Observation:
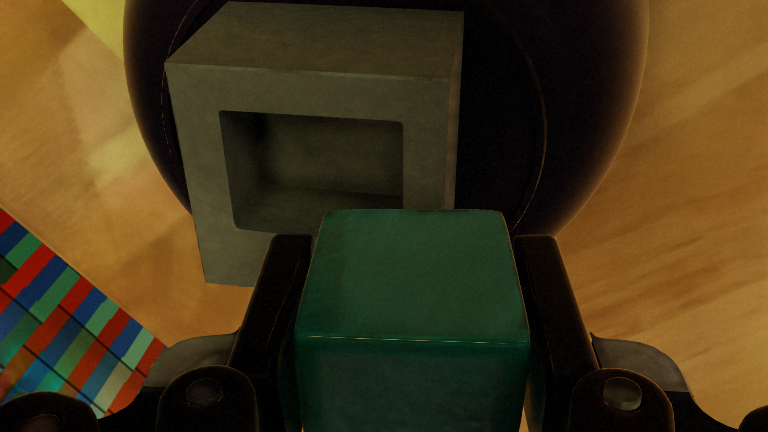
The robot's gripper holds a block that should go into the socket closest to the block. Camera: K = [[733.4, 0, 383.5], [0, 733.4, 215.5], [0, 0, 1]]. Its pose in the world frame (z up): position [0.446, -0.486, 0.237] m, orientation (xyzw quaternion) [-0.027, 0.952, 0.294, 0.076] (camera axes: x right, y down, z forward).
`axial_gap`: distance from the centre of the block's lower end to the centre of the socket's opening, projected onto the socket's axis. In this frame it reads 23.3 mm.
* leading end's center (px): (414, 262)
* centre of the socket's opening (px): (313, 179)
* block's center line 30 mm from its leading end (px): (410, 381)
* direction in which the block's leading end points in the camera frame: [0.05, -0.56, 0.83]
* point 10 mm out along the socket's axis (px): (301, 204)
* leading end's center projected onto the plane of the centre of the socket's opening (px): (428, 196)
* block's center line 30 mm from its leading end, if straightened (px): (389, 380)
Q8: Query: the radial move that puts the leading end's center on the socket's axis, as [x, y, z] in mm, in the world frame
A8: [25.0, -1.4, 0.0]
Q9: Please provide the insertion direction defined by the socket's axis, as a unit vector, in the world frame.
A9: [0.00, 0.00, -1.00]
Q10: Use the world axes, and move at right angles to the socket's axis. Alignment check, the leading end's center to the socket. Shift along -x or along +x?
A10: +x
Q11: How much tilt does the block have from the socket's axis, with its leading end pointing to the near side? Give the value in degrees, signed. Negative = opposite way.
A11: -2
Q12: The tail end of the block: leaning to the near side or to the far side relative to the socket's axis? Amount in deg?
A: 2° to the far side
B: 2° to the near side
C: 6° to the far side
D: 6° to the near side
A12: B
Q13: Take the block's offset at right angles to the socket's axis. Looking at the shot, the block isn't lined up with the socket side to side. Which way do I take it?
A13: Left
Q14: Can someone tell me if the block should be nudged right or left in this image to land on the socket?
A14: It should be nudged left.
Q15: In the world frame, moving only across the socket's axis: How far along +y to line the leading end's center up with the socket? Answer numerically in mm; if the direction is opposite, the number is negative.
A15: -1
